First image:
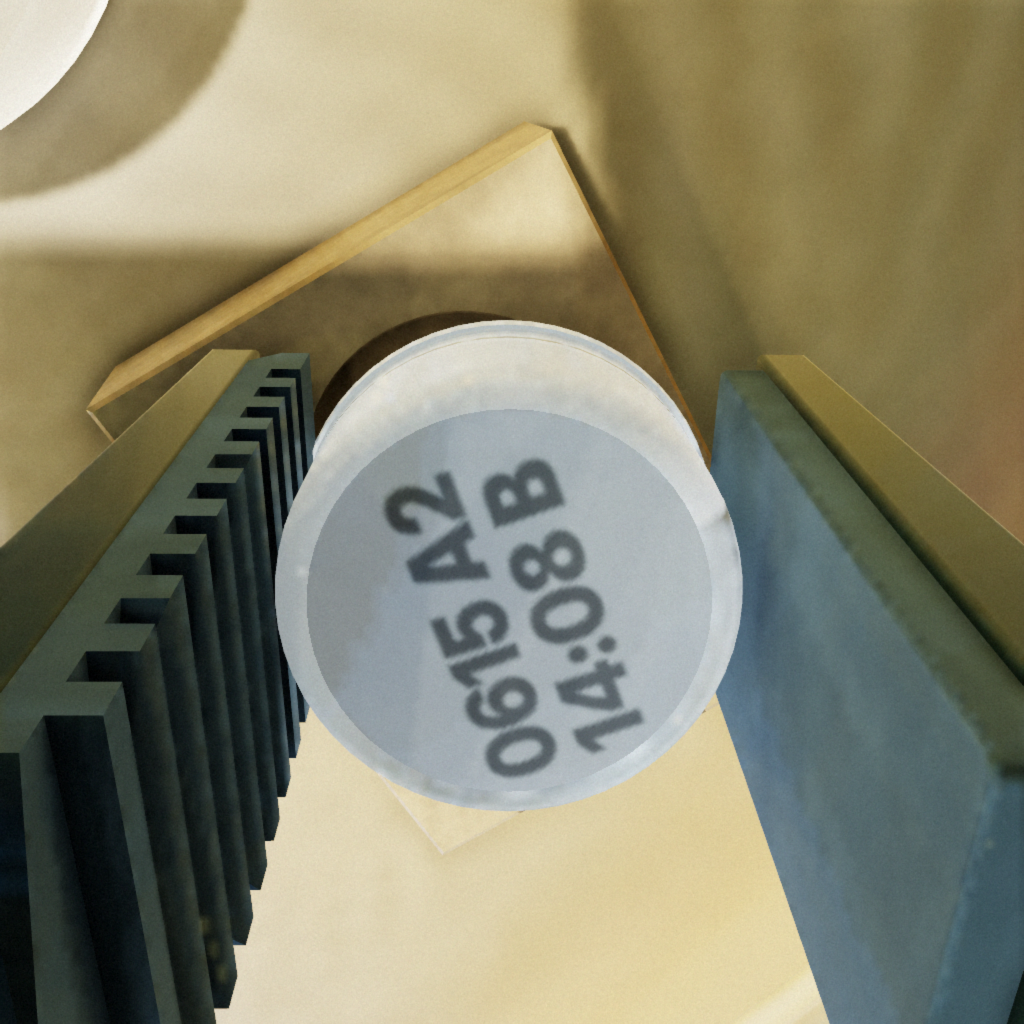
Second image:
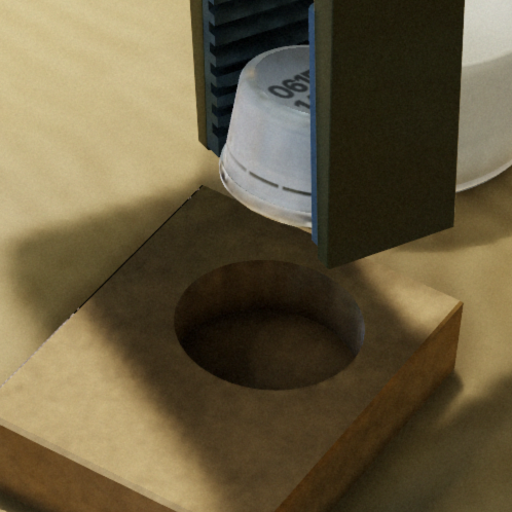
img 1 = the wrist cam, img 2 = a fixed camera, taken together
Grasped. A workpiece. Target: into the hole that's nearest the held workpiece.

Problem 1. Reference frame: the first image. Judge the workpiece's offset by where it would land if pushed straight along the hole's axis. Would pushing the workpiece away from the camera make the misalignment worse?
No

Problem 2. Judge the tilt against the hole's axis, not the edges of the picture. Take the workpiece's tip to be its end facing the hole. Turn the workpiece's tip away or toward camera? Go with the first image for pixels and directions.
toward

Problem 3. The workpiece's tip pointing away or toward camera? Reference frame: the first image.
away

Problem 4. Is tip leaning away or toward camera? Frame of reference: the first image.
away

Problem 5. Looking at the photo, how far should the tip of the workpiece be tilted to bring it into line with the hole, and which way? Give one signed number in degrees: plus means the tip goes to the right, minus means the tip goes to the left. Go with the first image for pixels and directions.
-5°

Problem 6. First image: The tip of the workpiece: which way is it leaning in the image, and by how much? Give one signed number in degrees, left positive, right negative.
-5°

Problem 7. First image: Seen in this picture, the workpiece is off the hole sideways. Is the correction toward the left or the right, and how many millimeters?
Toward the left, 2.1 mm

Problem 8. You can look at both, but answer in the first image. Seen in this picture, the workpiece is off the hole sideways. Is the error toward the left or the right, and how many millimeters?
Toward the right, 2.1 mm

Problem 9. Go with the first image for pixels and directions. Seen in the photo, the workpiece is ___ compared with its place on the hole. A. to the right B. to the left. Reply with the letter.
A
